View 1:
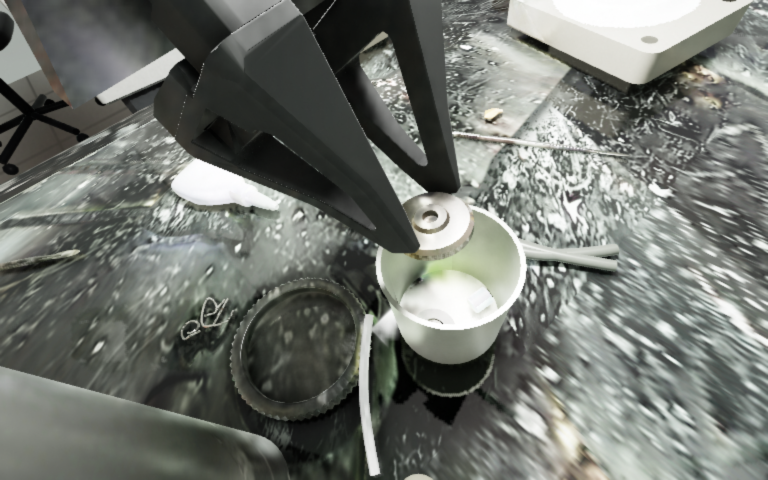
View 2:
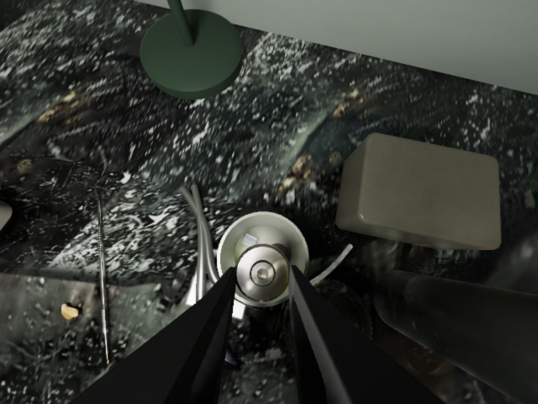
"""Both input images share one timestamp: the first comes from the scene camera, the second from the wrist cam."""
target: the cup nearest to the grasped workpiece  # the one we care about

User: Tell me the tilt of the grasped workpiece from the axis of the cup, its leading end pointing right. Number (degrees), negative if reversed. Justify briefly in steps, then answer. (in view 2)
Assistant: Leading end at x=262, y=271
10 mm back along its center line: x=262, y=275
If it were straight, that would be at x=262, y=273
The difference has a component of 0.1 px left
At about 1.92 px/mm, that's 0.1 / 1.92 = 0.1 mm
Its back end leans asin(0.1 / 10) = 1° that way, so its leading end points right
Final answer: 1
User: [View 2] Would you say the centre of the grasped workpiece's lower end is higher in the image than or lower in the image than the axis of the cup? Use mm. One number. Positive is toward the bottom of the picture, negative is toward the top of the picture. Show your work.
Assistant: Leading end at x=262, y=271, cup at x=263, y=257
Gap along the axis ≈ 16.1 mm
Pushed straight in, it lands at x=262, y=268
Its miss has a component of 11.3 px toward the bottom of the picture
Scale that way ≈ 1.61 px/mm
Offset = 11.3 / 1.61 = 7.0 mm
Final answer: 7.0
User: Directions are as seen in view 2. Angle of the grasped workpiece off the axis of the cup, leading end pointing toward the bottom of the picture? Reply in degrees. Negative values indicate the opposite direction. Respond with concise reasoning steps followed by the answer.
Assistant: Leading end at x=262, y=271
10 mm back along its center line: x=262, y=275
If it were straight, that would be at x=262, y=273
The difference has a component of 2.0 px toward the bottom of the picture
At about 2.03 px/mm, that's 2.0 / 2.03 = 1.0 mm
Its back end leans asin(1.0 / 10) = 6° that way, so its leading end points toward the top of the picture
Final answer: -6
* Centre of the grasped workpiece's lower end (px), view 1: x=432, y=228
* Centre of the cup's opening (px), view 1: x=448, y=258
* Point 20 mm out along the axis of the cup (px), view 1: x=448, y=229
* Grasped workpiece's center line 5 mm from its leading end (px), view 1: x=430, y=220
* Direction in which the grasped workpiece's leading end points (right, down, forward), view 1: [0.21, 0.61, 0.76]
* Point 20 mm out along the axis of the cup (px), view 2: x=263, y=258
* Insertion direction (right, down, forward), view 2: [-0.03, 0.22, 0.98]
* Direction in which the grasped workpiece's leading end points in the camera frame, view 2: [-0.02, 0.12, 0.99]
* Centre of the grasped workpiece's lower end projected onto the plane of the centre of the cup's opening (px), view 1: x=433, y=251
